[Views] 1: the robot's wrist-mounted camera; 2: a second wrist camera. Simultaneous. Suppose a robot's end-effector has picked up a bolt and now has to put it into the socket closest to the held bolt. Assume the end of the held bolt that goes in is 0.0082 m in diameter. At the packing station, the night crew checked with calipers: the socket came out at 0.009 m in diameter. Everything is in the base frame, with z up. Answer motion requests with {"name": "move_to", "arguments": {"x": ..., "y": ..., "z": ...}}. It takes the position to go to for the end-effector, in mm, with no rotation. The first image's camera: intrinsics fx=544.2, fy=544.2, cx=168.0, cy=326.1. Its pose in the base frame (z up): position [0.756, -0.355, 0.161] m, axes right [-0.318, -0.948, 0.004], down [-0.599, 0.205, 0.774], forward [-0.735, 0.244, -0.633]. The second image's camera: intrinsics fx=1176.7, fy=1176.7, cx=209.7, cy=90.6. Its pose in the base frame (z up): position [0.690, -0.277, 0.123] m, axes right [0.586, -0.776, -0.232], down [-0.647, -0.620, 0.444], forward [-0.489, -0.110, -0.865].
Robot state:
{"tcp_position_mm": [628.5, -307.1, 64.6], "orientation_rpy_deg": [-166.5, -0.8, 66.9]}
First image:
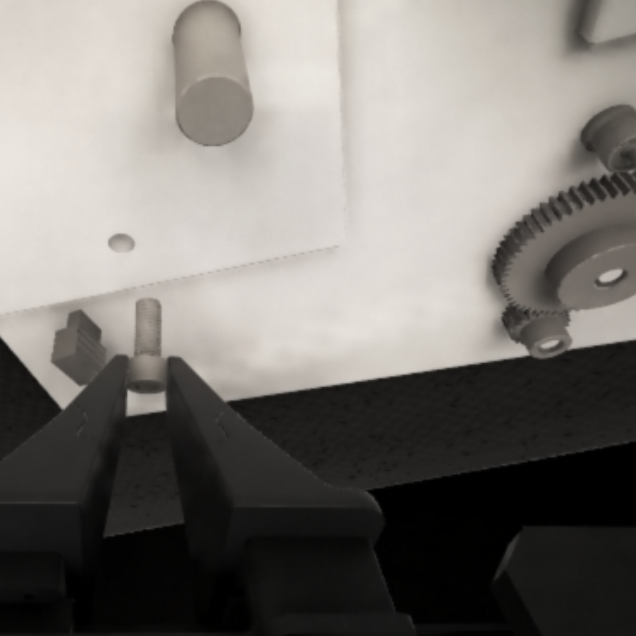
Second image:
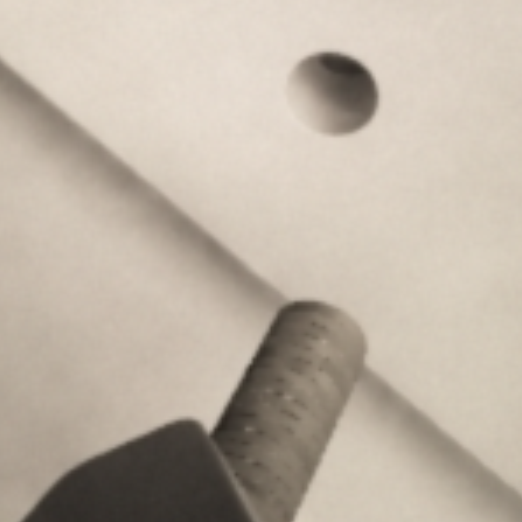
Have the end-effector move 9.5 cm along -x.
{"name": "move_to", "arguments": {"x": 533.5, "y": -307.1, "z": 64.6}}
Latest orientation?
[-166.5, -0.8, 66.9]
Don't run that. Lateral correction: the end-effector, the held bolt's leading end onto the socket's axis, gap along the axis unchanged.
{"name": "move_to", "arguments": {"x": 634.1, "y": -298.7, "z": 64.6}}
